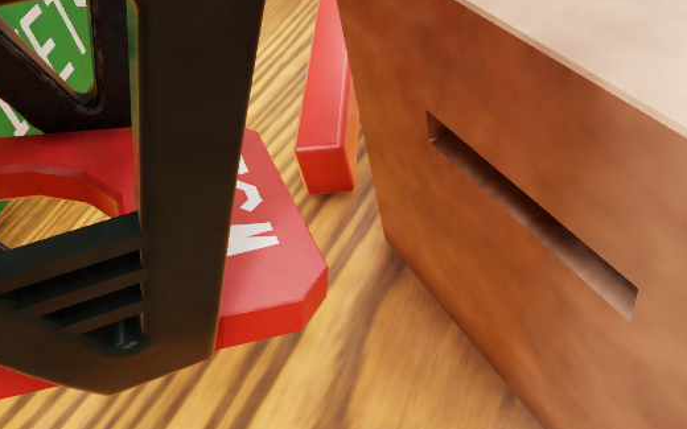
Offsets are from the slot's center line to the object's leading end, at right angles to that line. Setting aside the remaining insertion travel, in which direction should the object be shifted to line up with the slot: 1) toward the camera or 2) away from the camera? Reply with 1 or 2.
1
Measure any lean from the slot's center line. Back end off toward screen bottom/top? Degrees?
Toward screen top, 16°
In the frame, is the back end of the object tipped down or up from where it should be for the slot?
up
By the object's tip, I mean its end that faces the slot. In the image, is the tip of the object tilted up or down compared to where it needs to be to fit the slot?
down
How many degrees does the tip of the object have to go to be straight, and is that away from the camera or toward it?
7°, toward the camera
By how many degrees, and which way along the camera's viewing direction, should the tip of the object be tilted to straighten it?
7° toward the camera
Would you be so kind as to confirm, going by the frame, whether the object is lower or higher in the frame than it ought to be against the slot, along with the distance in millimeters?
Higher, 17 mm
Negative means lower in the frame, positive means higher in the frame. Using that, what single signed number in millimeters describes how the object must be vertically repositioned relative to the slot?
-17 mm
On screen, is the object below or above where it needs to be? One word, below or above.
above
